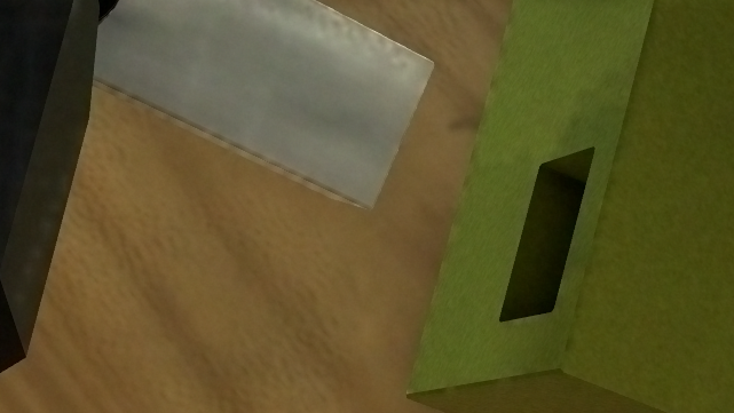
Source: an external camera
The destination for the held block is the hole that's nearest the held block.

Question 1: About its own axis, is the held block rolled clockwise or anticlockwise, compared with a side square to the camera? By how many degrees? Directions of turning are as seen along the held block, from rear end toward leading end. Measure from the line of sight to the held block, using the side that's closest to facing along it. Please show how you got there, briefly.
Across its leading end, its midline runs from (352, 206) to (415, 59)
Square to the camera, that would run from (348, 204) to (419, 60)
So it's rolled about 7° anticlockwise
Final answer: Anticlockwise, 7°

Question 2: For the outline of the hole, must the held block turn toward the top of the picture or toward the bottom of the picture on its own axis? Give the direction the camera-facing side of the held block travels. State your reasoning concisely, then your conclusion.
Across its leading end, its midline runs from (352, 206) to (415, 59)
Matched to the hole, that would run from (362, 206) to (406, 60)
So it's rolled about 14° toward the bottom of the picture
Final answer: Up

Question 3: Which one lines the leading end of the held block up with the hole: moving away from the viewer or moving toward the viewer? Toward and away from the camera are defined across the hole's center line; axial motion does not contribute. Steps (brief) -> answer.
Leading end at (384, 132), hole at (546, 235)
Gap along the axis ≈ 27.0 mm
Pushed straight in, it lands at (531, 195)
Its miss has a component of 29.5 px away from the viewer
Scale that way ≈ 2.7 px/mm
Offset = 29.5 / 2.7 = 10.9 mm
Final answer: Toward

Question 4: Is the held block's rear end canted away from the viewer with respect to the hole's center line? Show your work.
If it were straight, the held block would be seen about 70° from end-on
It's seen about 64° from end-on
Its rear end leans 70 - 64 = 6° toward the viewer, so its leading end points away from the viewer
Final answer: No

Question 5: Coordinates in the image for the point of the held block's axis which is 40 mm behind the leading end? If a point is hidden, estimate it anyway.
(161, 22)

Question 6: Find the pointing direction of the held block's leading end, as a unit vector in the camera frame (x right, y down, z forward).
[0.81, 0.36, 0.46]

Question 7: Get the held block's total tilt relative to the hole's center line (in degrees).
6°
